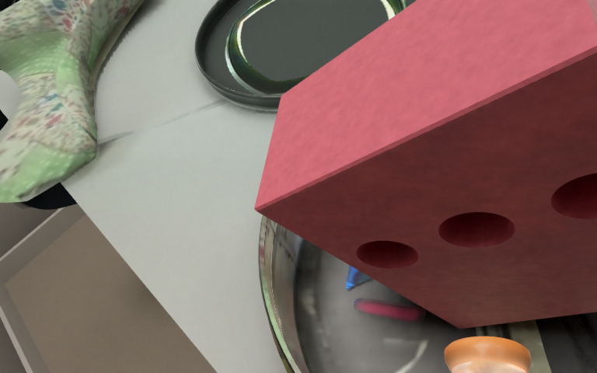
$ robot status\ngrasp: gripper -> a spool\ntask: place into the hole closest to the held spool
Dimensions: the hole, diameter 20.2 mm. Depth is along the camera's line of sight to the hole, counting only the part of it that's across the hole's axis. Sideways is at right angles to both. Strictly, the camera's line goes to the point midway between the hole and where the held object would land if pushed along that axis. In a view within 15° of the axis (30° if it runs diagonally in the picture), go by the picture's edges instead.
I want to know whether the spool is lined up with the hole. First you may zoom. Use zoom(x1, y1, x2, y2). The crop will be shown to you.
zoom(370, 140, 590, 360)
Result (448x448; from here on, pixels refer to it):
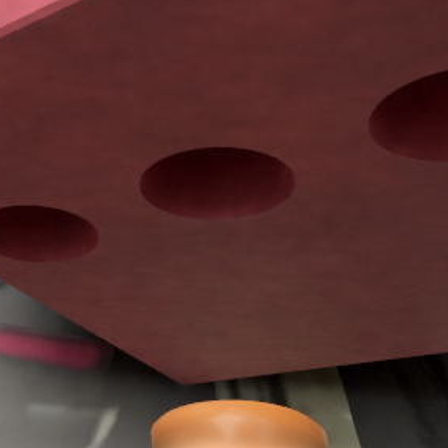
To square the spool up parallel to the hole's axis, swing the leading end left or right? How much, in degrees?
2° right
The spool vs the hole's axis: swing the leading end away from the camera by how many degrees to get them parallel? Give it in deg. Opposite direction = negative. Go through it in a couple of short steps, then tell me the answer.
If it were straight, the spool would be seen about 74° from end-on
It's seen about 68° from end-on
Its rear end leans 74 - 68 = 6° towards the camera, so its leading end points away from the camera
Final answer: -6
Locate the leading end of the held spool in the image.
[235, 431]
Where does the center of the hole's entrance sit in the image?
[215, 185]
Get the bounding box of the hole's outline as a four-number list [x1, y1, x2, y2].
[139, 147, 295, 219]
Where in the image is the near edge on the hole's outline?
[212, 147]
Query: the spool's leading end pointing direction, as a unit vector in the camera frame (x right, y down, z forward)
[0.15, -0.76, 0.64]
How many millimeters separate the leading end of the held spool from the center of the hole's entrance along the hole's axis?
32.9 mm
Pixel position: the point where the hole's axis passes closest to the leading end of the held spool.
[235, 426]
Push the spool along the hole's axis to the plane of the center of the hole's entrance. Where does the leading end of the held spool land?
[216, 192]
